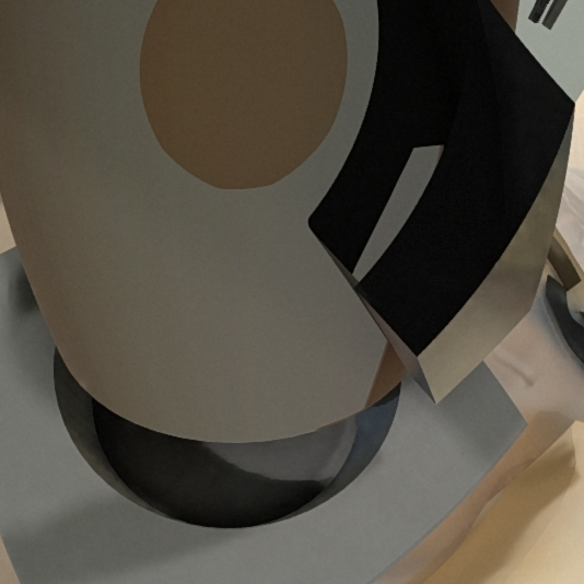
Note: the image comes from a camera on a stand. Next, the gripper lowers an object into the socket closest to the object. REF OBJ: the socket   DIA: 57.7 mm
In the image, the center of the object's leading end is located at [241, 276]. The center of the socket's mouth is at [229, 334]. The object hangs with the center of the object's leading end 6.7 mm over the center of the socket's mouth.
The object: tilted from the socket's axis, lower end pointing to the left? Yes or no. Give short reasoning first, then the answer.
Lower end at [241, 276]
30 mm back along its center line: [243, 67]
If it were straight, that would be at [268, 79]
The difference has a component of 28.2 px to the left
At about 9.73 px/mm, that's 28.2 / 9.73 = 2.9 mm
Its upper end leans asin(2.9 / 30) = 6° that way, so its lower end points to the right
Answer: no
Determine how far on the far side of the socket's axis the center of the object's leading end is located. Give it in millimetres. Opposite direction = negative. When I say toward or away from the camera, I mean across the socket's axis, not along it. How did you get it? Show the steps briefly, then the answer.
Lower end at [241, 276], socket at [229, 334]
Gap along the axis ≈ 6.7 mm
Pushed straight in, it lands at [238, 302]
Its miss has a component of 32.3 px further from the camera
Scale that way ≈ 5.14 px/mm
Offset = 32.3 / 5.14 = 6.3 mm
Answer: 6.3
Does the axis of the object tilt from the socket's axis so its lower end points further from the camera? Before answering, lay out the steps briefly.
If it were straight, the object would be seen about 41° from end-on
It's seen about 54° from end-on
Its upper end leans 54 - 41 = 13° further from the camera, so its lower end points nearer to the camera
Answer: no
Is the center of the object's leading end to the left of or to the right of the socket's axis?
right
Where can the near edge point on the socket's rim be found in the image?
[219, 528]
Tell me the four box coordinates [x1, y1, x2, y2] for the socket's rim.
[53, 215, 400, 527]
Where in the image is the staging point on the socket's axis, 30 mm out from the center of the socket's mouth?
[244, 165]
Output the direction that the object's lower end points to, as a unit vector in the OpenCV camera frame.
[-0.07, 0.67, 0.74]
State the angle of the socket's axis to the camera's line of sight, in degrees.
31
